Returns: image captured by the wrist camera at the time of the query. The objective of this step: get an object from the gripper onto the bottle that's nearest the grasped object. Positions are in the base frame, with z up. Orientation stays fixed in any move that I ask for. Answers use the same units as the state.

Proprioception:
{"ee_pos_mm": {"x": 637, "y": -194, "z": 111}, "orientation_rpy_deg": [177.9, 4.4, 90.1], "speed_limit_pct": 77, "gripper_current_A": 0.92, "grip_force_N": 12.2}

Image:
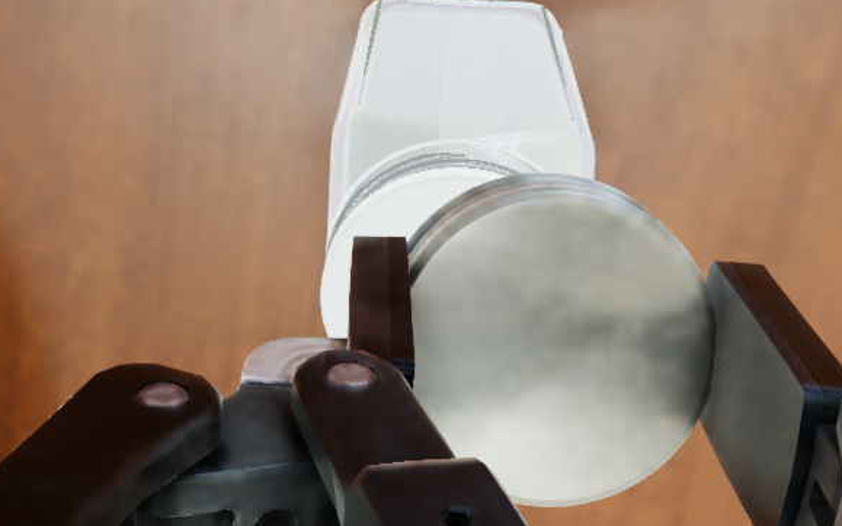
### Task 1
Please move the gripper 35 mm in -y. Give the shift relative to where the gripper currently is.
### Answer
{"x": 0, "y": -35, "z": 0}
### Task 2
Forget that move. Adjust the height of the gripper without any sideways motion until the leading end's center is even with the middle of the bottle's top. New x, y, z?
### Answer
{"x": 637, "y": -194, "z": 104}
